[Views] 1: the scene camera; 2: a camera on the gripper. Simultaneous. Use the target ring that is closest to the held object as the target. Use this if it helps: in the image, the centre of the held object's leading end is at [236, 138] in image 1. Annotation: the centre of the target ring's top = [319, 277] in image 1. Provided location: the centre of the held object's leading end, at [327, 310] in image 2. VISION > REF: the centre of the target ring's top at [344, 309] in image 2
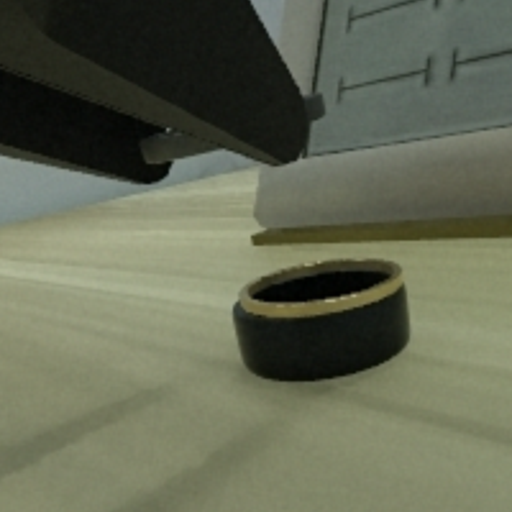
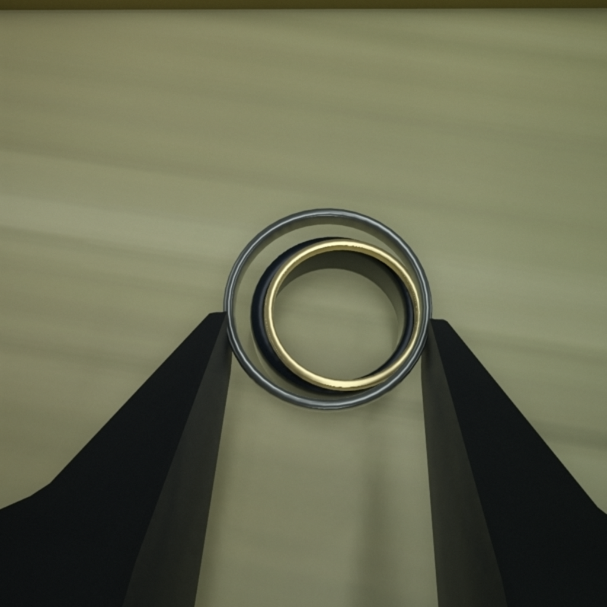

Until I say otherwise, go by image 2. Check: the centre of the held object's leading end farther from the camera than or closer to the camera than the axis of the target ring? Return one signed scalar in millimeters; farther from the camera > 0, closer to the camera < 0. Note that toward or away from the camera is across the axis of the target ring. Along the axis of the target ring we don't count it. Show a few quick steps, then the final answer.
Image 2: lower end at [327, 310], target ring at [344, 309]
Image 1: lower end at [236, 138], target ring at [319, 277]
Let g be the gap along the axis, d the offset away from image 2's camera, and s the offset to the right in image 2
s ≈ -2.0 mm
In image 2 it looks -0.4 mm out along the axis: 0.36 g + 0.93 d + 0.03 s = -0.4
In image 1 it looks 17.0 mm out along the axis: 0.97 g + 0.17 d - 0.17 s = 17.0
Solving: g = 18.5 mm, d = -7.5 mm
Final answer: -7.5
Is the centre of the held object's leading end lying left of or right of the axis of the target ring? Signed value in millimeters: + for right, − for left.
-2.0
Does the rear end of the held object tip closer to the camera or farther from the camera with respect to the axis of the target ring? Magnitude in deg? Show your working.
Lower end at [327, 310]
10 mm back along its center line: [327, 281]
If it were straight, that would be at [330, 270]
The difference has a component of 10.2 px closer to the camera
At about 10.32 px/mm, that's 10.2 / 10.32 = 1.0 mm
Its rear end leans asin(1.0 / 10) = 6° that way, so its lower end points farther from the camera
Final answer: closer, 6°
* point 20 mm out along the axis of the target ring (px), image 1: [292, 114]
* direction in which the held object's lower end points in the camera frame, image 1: [0.24, 0.88, 0.41]
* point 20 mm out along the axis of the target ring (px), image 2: [354, 241]
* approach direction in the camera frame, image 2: [0.00, 0.36, 0.93]
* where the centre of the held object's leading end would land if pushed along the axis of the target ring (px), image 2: [322, 361]
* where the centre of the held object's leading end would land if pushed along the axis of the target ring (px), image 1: [268, 294]
